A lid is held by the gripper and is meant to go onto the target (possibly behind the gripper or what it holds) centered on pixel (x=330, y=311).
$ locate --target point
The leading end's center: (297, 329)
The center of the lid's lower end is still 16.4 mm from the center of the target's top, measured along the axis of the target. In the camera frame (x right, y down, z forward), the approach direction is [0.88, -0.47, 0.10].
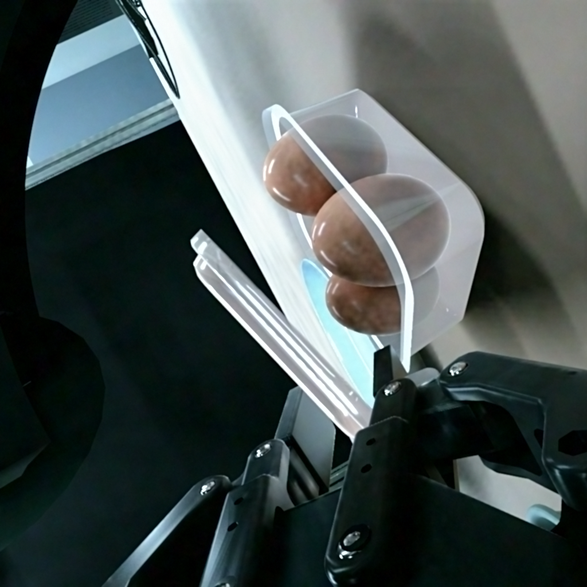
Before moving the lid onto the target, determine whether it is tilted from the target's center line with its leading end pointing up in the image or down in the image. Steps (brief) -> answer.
Leading end at (297, 329)
10 mm back along its center line: (280, 346)
If it were straight, that would be at (276, 341)
The difference has a component of 6.1 px down in the image
At about 2.35 px/mm, that's 6.1 / 2.35 = 2.6 mm
Its tail end leans asin(2.6 / 10) = 15° that way, so its leading end points up in the image
Answer: Up
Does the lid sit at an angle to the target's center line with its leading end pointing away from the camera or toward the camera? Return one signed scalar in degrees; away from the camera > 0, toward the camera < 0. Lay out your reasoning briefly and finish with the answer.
If it were straight, the lid would be seen about 86° from end-on
It's seen about 90° from end-on
Its tail end leans 90 - 86 = 4° away from the camera, so its leading end points toward the camera
Answer: -4
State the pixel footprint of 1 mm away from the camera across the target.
0.3
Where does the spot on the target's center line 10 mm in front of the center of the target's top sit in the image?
(310, 322)
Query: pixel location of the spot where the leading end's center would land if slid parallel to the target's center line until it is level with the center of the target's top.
(330, 311)
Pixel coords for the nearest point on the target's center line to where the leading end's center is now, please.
(297, 329)
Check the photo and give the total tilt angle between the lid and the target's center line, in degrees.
16 degrees
